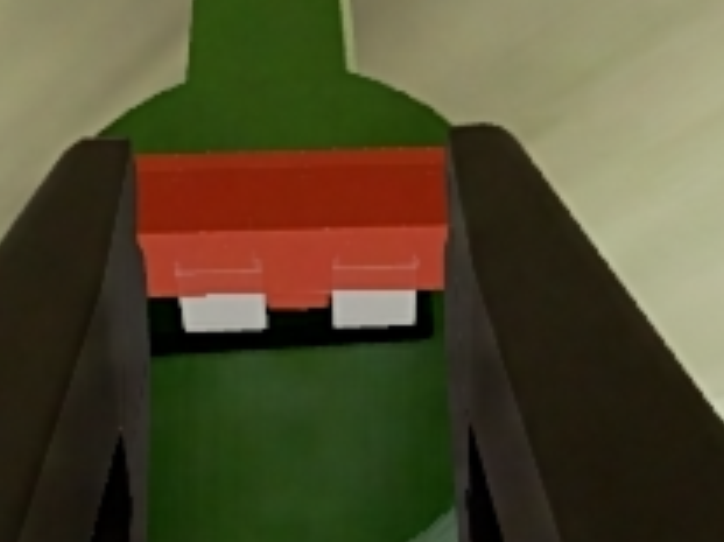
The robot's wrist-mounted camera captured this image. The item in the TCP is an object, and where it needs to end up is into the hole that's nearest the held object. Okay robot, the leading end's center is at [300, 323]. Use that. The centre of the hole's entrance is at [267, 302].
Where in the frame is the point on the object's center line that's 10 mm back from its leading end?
[296, 258]
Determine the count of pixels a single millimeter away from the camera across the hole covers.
15.8
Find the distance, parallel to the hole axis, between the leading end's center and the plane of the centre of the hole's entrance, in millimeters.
1.1 mm
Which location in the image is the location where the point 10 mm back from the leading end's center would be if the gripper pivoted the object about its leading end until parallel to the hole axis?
[281, 259]
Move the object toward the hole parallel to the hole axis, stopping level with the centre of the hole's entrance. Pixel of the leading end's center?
[301, 330]
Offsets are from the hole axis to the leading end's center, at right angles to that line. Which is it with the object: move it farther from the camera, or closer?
Move it farther from the camera, 2.3 mm.
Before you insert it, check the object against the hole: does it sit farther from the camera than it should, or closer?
Closer
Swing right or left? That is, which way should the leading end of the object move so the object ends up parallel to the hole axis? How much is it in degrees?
5 deg right
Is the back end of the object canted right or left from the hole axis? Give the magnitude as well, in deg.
5 deg right
